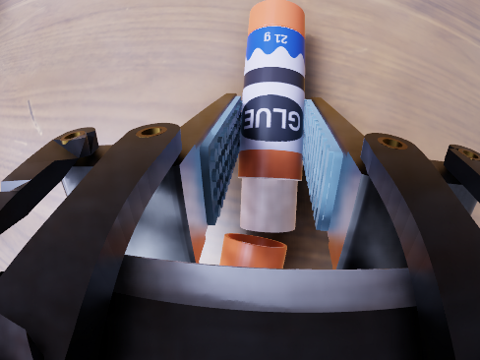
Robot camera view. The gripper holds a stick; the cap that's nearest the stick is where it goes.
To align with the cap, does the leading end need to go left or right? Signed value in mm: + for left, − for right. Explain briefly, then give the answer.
Leading end at (267,227), cap at (255,240)
Gap along the axis ≈ 5.8 mm
Pushed straight in, it lands at (265,240)
Its miss has a component of 9.0 px right
Scale that way ≈ 2.43 px/mm
Offset = 9.0 / 2.43 = 3.7 mm
Answer: 3.7
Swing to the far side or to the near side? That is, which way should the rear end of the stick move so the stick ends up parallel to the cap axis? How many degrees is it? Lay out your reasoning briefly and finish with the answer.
Leading end at (267,227)
50 mm back along its center line: (273,108)
If it were straight, that would be at (289,113)
The difference has a component of 3.2 px to the near side
At about 0.81 px/mm, that's 3.2 / 0.81 = 4.0 mm
Its rear end leans asin(4.0 / 50) = 5° that way, so its leading end points to the far side
Answer: 5° to the far side
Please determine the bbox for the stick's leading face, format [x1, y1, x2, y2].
[240, 223, 295, 232]
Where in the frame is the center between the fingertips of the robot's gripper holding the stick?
(272,122)
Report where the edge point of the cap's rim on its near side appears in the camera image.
(254,244)
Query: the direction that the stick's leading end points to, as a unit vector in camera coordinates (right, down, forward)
[-0.05, 1.00, 0.05]
